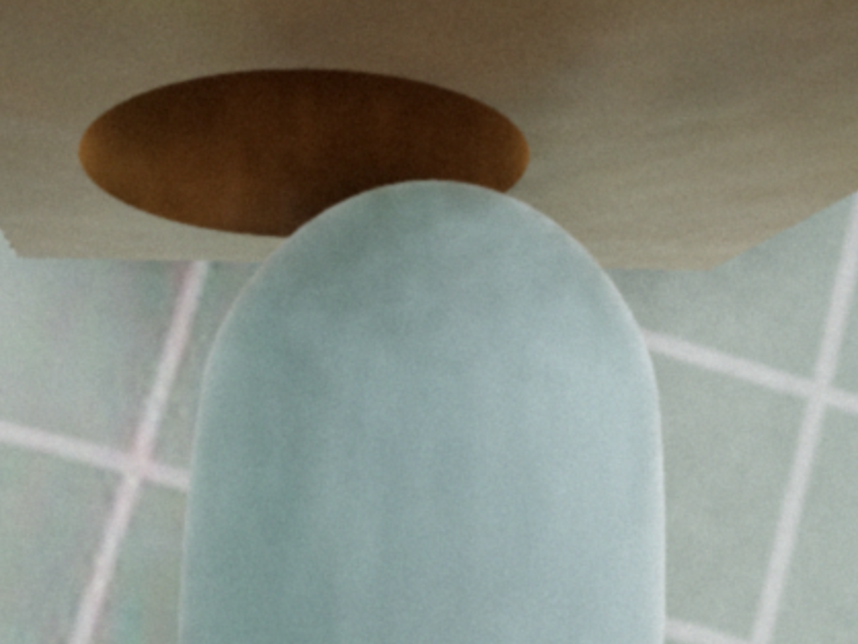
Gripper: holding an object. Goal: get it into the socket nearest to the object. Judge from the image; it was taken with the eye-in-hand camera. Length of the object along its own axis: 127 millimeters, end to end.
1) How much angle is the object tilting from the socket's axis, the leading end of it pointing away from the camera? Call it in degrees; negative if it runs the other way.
-4

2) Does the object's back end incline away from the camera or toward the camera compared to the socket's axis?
Away

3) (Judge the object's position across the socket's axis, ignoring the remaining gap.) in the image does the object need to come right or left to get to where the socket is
left

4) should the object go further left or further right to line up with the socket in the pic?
further left

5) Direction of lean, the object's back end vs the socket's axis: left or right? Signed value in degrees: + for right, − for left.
-4

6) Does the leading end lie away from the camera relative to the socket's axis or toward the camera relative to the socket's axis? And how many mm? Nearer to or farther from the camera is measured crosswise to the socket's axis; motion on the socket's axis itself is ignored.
Away, 0.1 mm

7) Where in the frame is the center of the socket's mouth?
(312, 171)

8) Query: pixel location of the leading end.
(439, 187)

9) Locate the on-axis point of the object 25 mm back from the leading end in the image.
(424, 558)

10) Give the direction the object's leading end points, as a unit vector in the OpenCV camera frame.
[0.03, -0.96, 0.28]

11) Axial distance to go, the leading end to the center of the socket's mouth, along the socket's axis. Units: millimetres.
1.4 mm

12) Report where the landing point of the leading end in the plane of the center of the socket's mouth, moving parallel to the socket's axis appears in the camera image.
(438, 169)

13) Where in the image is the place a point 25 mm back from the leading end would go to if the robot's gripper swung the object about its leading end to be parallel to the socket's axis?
(455, 559)

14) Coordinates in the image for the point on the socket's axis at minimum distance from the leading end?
(312, 190)
